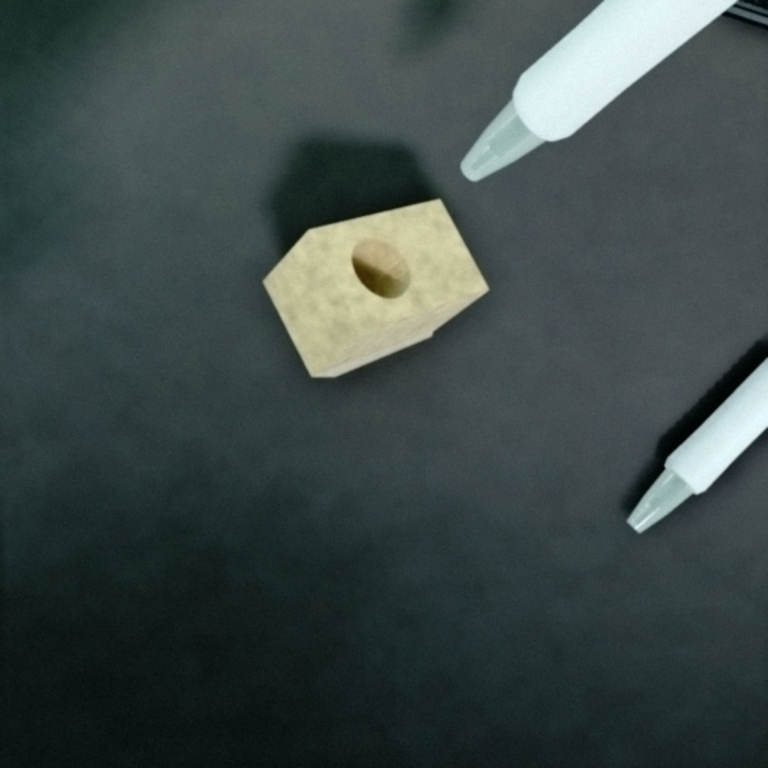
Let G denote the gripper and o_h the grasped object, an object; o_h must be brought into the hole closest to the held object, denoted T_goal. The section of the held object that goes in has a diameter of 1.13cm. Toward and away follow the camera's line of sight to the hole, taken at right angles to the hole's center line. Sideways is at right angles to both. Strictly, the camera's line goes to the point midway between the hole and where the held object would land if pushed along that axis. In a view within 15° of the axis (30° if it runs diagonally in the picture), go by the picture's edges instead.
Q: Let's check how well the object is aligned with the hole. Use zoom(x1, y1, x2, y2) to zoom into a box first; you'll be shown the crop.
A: zoom(260, 0, 670, 410)
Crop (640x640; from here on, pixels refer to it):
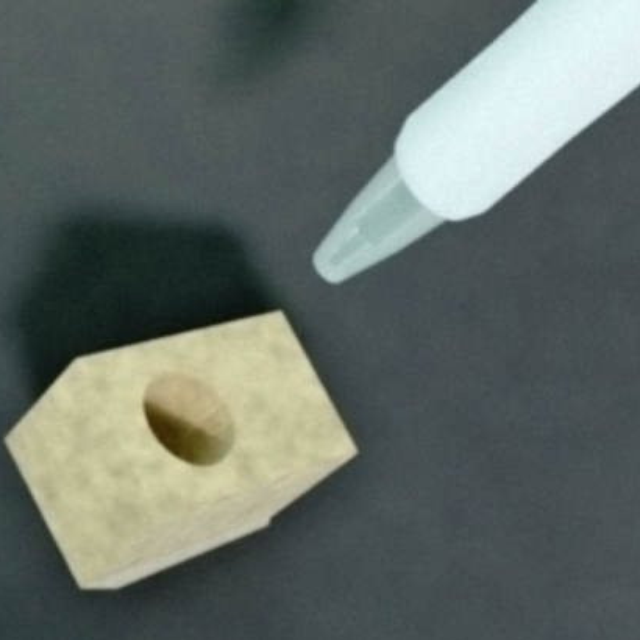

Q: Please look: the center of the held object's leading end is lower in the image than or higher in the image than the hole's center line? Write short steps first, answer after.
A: Leading end at (328, 265), hole at (189, 417)
Gap along the axis ≈ 30.5 mm
Pushed straight in, it lands at (185, 400)
Its miss has a component of 16.0 px up in the image
Scale that way ≈ 7.93 px/mm
Offset = 16.0 / 7.93 = 2.0 mm
Answer: higher

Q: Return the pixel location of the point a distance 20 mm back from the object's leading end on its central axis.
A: (455, 156)

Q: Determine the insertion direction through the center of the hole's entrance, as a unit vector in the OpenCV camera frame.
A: [-0.52, 0.37, 0.77]

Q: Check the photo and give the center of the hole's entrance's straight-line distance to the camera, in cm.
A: 17.1 cm

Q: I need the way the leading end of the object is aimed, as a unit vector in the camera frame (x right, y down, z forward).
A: [-0.55, 0.35, 0.76]

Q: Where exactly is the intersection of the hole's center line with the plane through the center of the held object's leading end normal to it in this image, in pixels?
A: (334, 285)

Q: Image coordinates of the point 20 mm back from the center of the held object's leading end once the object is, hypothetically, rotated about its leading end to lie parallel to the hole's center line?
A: (451, 151)
